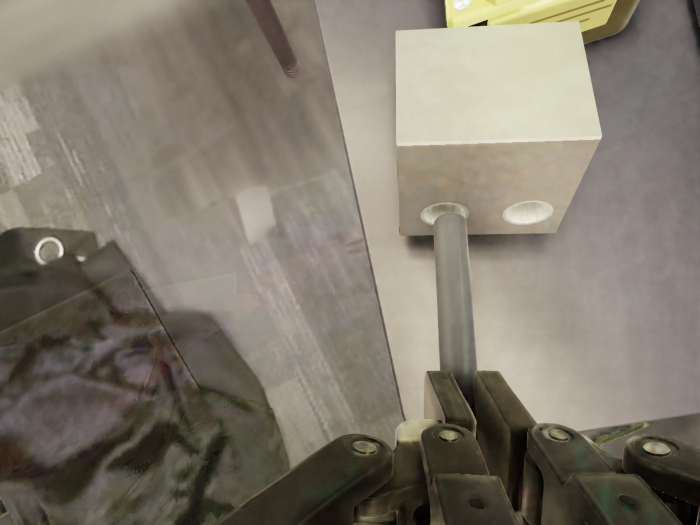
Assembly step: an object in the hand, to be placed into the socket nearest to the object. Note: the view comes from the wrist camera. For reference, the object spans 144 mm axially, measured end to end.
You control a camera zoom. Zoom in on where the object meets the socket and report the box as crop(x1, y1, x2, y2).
crop(350, 170, 520, 340)
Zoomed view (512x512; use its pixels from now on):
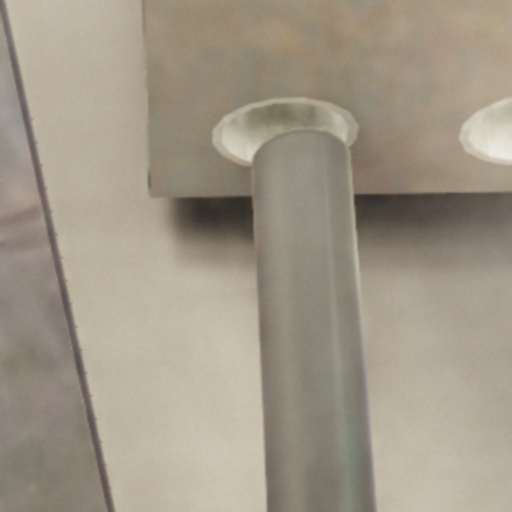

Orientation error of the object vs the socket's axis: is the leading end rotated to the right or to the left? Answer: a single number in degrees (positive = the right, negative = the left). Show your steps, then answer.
Leading end at [300, 145]
30 mm back along its center line: [316, 383]
If it were straight, that would be at [313, 385]
The difference has a component of 3.0 px to the right
At about 9.4 px/mm, that's 3.0 / 9.4 = 0.3 mm
Its tail end leans asin(0.3 / 30) = 1° that way, so its leading end points to the left
So: -1

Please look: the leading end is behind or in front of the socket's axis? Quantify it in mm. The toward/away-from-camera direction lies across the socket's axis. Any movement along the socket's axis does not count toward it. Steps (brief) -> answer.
Leading end at [300, 145], socket at [284, 134]
Gap along the axis ≈ 0.6 mm
Pushed straight in, it lands at [300, 141]
Its miss has a component of 7.2 px away from the viewer
Scale that way ≈ 4.36 px/mm
Offset = 7.2 / 4.36 = 1.7 mm
So: 1.7 mm behind

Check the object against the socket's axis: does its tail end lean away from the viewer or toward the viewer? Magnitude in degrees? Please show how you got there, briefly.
If it were straight, the object would be seen about 60° from end-on
It's seen about 59° from end-on
Its tail end leans 60 - 59 = 1° toward the viewer, so its leading end points away from the viewer
So: 1 degree toward
